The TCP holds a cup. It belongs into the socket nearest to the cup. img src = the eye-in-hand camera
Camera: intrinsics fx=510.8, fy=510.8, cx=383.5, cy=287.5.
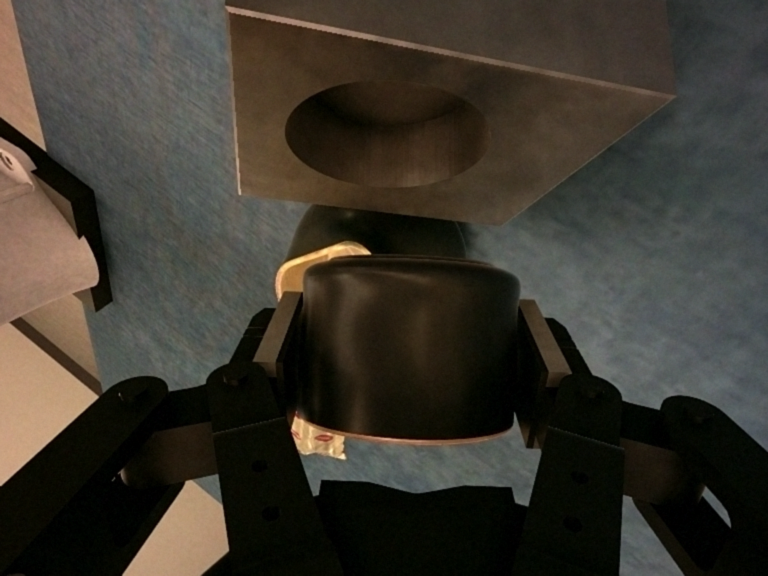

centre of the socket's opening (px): [387, 144]
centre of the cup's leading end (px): [411, 263]
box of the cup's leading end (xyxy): [318, 252, 506, 271]
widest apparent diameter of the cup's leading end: 188 px
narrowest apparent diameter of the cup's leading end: 17 px
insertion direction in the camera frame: [0.03, -0.97, 0.24]
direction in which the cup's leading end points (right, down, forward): [0.04, -1.00, 0.04]
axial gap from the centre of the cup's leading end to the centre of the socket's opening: 35.5 mm
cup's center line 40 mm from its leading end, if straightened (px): [409, 417]
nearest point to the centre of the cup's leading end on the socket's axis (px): [384, 263]

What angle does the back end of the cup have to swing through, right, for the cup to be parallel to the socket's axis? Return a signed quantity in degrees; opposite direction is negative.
+1

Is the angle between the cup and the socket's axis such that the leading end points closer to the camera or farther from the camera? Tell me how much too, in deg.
closer, 12°

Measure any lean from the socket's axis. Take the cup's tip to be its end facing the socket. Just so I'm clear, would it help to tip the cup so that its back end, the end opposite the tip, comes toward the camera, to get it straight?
Yes

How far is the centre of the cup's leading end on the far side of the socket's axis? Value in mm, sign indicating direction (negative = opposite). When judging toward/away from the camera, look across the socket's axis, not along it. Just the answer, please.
-0.3
